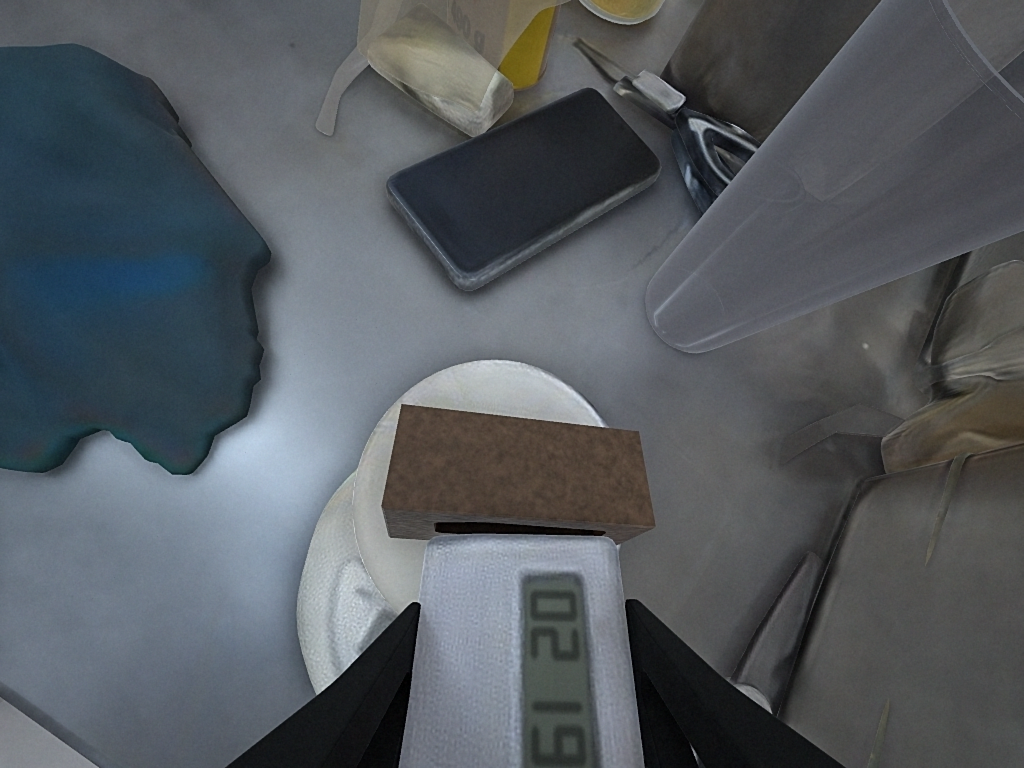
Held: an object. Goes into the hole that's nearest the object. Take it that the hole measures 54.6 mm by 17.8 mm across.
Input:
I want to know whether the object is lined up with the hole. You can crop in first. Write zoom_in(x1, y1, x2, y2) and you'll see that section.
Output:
zoom_in(310, 328, 750, 768)
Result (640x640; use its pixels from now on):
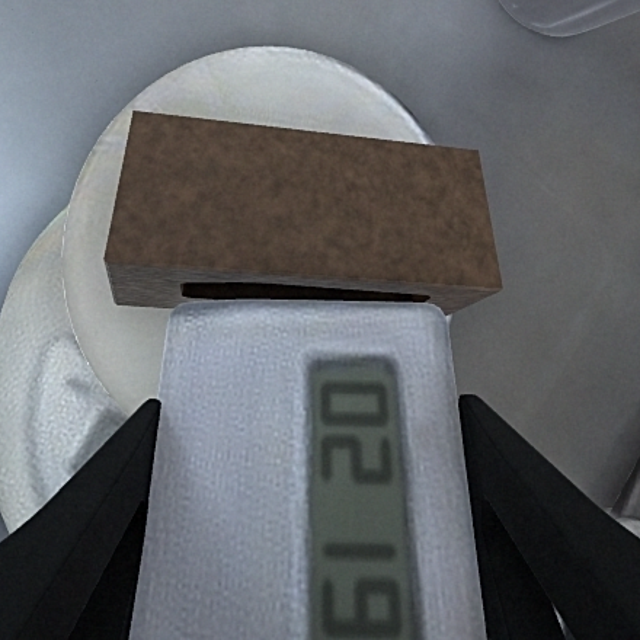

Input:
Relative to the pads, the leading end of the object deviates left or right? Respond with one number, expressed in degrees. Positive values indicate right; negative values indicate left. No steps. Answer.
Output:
0.2

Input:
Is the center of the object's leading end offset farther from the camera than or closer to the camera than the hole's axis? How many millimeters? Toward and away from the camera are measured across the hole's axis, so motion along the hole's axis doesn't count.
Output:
10.9 mm closer

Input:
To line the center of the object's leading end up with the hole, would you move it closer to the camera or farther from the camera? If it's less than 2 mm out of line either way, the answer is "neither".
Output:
farther

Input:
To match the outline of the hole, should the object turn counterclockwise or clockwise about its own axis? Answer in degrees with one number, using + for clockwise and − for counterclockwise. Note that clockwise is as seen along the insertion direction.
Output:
12.2

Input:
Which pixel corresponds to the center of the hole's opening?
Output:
(306, 296)

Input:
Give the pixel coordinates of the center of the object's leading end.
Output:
(308, 307)

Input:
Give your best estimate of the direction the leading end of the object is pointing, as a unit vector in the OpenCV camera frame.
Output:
[0.02, -0.83, 0.55]

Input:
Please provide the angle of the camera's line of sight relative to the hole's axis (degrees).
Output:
77.3

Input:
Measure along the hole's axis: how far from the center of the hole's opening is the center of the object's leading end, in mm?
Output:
4.5 mm

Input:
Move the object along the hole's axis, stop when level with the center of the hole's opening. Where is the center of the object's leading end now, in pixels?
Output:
(308, 283)

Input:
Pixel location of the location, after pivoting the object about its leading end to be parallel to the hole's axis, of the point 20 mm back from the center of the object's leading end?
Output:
(307, 425)
